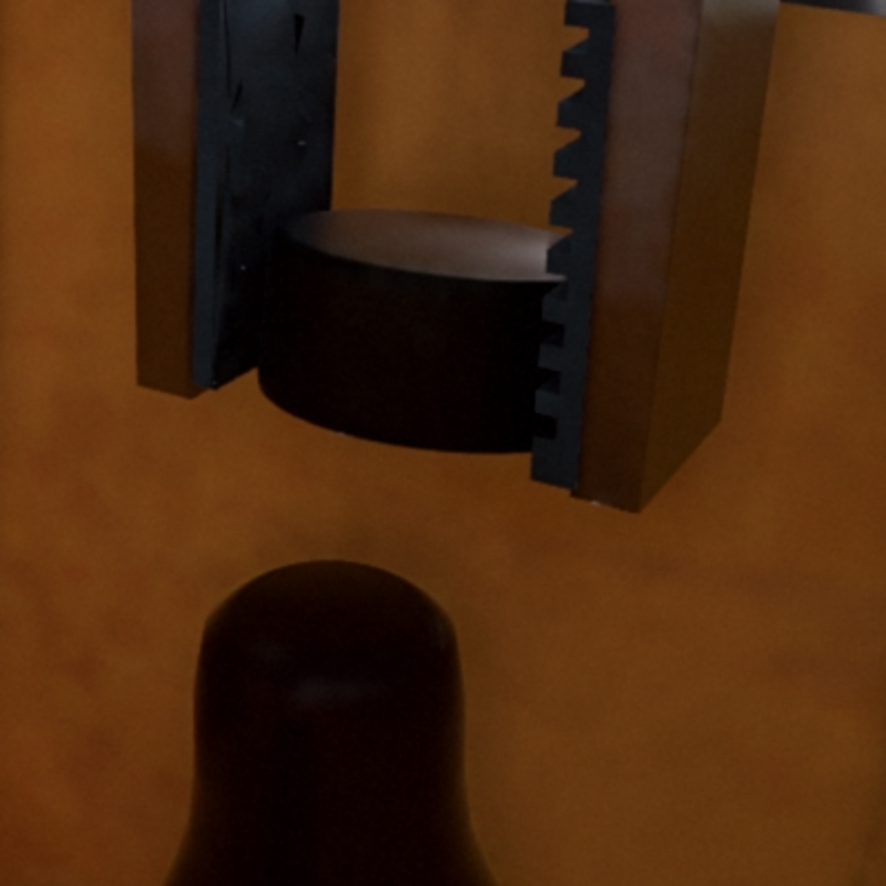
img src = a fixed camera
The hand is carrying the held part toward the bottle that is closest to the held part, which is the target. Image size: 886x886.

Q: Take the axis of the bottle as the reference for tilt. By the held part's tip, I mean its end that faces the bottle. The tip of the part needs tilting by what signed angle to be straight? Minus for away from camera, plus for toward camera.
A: -12°
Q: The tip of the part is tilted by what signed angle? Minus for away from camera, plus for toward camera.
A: +12°
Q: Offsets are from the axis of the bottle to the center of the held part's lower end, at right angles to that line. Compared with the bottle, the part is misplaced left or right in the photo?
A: Right
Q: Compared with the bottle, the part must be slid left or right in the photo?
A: Left
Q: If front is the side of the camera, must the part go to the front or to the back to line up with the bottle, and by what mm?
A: To the back, 3.8 mm.
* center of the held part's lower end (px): [427, 401]
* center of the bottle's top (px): [328, 610]
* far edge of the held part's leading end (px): [420, 357]
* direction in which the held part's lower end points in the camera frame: [-0.09, 0.98, 0.17]
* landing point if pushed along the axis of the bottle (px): [424, 634]
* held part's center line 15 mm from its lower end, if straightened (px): [430, 250]
